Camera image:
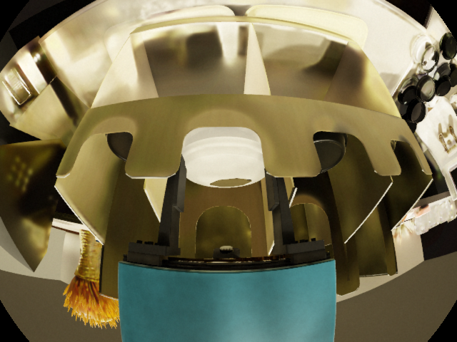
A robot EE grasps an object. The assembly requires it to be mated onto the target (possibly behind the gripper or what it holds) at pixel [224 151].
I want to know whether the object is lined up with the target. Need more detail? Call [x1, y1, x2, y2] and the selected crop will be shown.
[150, 70, 320, 240]
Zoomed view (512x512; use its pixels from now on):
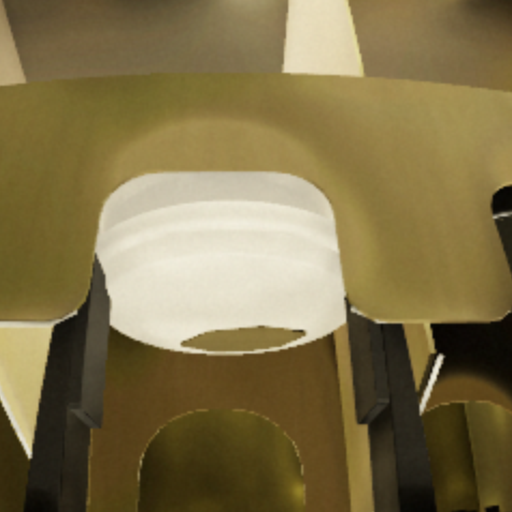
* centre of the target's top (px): (226, 244)
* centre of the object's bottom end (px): (227, 280)
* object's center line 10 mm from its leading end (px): (227, 310)
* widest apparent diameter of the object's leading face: 289 px
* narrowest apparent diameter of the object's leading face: 131 px
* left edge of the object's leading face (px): (85, 282)
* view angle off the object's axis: 64°
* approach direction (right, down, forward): [-0.02, -0.87, 0.50]
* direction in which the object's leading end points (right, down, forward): [-0.02, -0.92, 0.39]
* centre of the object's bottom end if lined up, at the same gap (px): (226, 286)
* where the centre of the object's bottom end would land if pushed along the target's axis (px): (227, 238)
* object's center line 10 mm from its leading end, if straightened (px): (227, 308)
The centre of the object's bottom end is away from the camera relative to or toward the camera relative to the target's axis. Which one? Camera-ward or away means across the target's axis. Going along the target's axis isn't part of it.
toward
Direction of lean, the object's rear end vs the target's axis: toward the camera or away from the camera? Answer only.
away
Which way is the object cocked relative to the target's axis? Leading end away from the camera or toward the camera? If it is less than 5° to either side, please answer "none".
toward
